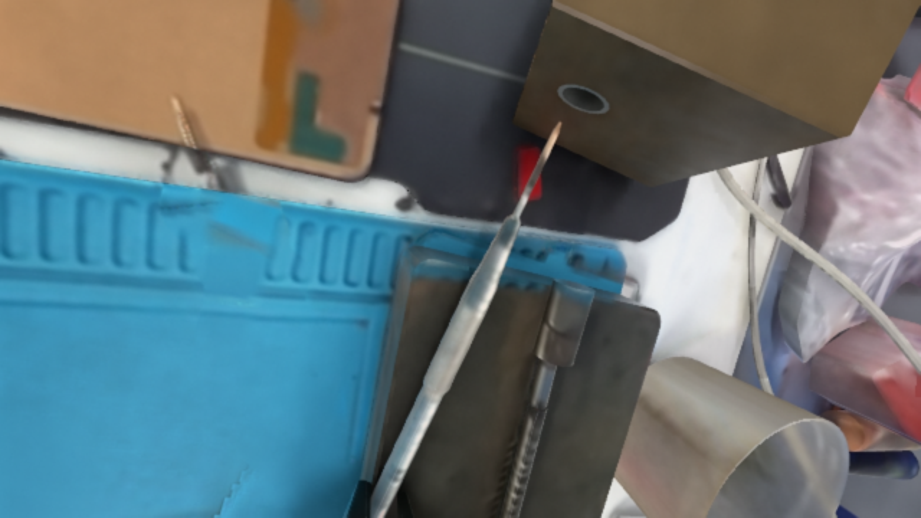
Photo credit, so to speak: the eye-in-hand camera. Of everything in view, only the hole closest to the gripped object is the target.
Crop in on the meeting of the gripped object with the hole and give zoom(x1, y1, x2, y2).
zoom(440, 10, 660, 230)
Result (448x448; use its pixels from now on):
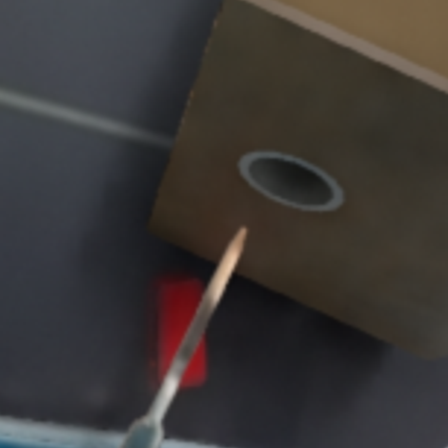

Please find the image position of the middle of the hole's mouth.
[290, 182]

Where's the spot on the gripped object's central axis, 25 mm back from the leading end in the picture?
[148, 430]

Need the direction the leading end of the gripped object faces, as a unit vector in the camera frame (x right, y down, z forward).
[0.41, -0.90, -0.15]

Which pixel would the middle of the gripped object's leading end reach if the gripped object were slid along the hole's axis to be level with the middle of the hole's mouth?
[263, 187]

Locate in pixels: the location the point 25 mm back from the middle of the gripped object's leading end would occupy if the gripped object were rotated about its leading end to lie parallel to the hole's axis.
[149, 430]

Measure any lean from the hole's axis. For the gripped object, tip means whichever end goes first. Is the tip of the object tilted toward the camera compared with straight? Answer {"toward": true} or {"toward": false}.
{"toward": true}

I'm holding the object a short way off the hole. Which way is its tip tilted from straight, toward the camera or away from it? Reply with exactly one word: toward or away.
toward

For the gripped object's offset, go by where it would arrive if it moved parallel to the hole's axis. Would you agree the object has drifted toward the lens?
No
